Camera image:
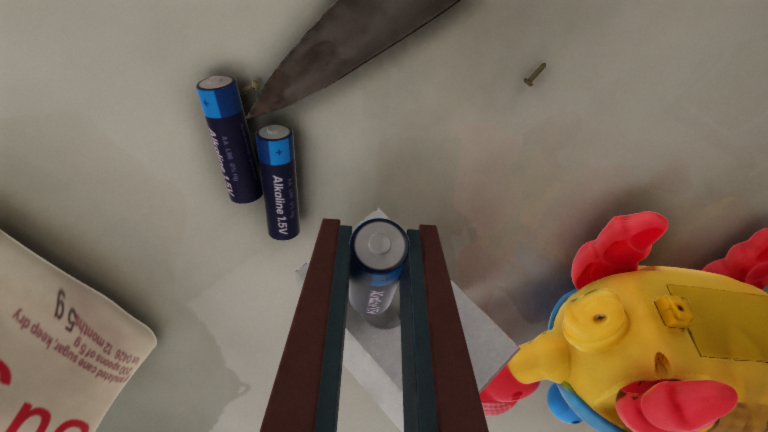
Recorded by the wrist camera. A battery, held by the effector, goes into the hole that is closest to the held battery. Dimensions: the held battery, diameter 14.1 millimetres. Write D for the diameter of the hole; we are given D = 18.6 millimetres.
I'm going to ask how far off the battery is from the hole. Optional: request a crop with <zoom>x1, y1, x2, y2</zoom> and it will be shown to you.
<zoom>290, 210, 460, 380</zoom>
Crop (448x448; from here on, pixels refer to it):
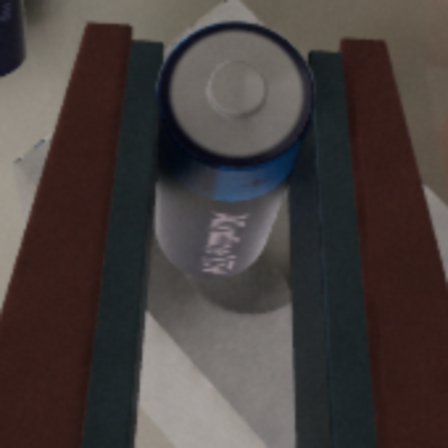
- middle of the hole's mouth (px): (249, 241)
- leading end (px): (211, 222)
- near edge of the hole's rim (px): (231, 312)
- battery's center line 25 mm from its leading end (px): (222, 167)
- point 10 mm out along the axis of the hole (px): (257, 215)
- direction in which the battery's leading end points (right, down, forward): [-0.07, 0.38, 0.92]
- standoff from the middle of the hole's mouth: 6 mm
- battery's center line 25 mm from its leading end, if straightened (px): (228, 145)
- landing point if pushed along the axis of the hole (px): (208, 237)
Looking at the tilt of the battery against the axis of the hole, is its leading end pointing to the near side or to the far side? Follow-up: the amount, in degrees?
6° to the far side
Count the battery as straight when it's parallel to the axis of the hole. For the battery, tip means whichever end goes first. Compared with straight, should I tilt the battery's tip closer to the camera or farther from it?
Closer to the camera.
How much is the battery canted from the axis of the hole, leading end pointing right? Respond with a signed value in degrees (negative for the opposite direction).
0
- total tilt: 6°
